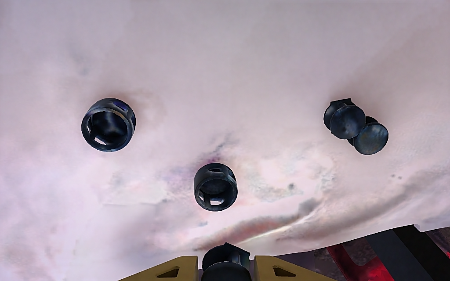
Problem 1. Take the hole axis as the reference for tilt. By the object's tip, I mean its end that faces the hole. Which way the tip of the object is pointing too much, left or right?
It points too much to the right.

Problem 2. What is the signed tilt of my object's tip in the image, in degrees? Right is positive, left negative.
5°

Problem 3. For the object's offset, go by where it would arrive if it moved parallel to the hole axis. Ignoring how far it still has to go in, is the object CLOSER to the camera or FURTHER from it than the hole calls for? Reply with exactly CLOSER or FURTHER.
CLOSER

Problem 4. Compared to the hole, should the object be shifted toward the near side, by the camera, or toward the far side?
Toward the far side, 2 mm.
